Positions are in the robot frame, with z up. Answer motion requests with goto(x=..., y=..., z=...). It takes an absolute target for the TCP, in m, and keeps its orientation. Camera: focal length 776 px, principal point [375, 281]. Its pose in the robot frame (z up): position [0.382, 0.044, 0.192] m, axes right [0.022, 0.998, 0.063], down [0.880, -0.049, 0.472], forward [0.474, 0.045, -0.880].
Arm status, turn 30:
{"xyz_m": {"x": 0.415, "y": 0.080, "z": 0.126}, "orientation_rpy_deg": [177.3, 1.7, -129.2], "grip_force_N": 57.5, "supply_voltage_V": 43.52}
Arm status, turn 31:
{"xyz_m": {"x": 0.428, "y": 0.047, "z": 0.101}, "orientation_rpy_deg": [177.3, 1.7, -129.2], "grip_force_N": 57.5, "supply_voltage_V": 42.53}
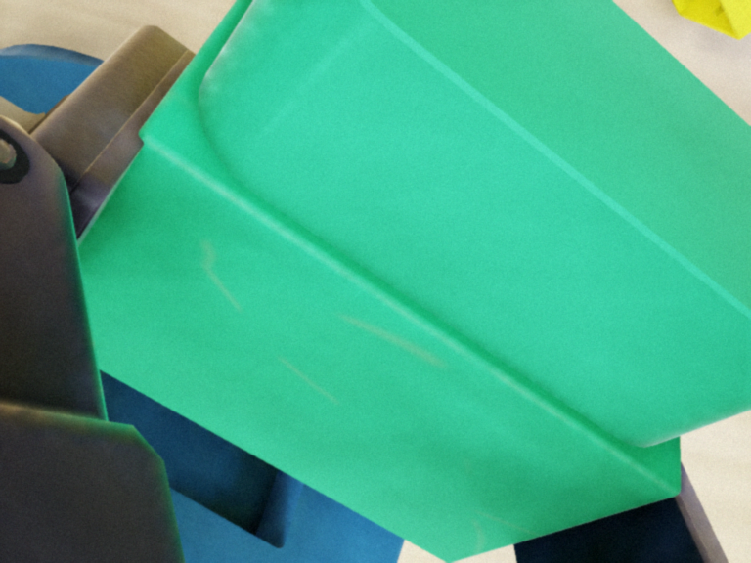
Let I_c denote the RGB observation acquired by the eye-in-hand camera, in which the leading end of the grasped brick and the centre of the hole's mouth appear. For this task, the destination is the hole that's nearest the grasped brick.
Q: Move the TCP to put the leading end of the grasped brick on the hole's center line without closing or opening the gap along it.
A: goto(x=0.419, y=0.040, z=0.097)
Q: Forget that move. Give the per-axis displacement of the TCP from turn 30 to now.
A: {"x": 0.013, "y": -0.033, "z": -0.025}
